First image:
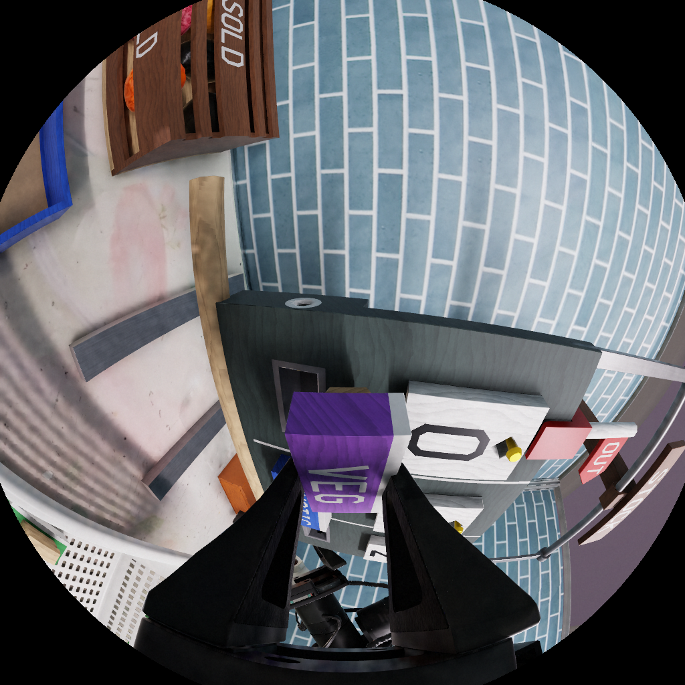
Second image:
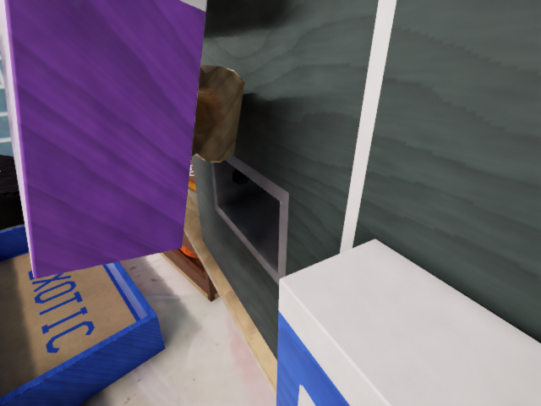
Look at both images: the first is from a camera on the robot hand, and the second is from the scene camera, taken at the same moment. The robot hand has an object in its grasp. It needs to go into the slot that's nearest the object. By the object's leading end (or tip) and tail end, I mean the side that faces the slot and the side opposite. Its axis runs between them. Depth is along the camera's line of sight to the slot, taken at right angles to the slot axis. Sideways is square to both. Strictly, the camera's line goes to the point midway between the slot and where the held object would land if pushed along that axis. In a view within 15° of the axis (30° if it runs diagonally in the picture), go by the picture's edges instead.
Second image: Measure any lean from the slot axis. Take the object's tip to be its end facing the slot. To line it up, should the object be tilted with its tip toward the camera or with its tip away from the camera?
Tilt it 15.0° with its tip toward the camera.

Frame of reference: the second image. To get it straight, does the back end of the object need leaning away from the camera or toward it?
Away from the camera

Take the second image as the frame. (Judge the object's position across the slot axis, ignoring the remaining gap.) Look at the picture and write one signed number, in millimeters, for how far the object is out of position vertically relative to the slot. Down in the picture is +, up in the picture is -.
-28 mm

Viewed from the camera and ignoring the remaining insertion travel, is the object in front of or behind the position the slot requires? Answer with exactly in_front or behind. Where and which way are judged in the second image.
in_front

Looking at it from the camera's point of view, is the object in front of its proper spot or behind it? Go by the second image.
front

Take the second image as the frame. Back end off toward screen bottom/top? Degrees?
Toward screen top, 9.3°
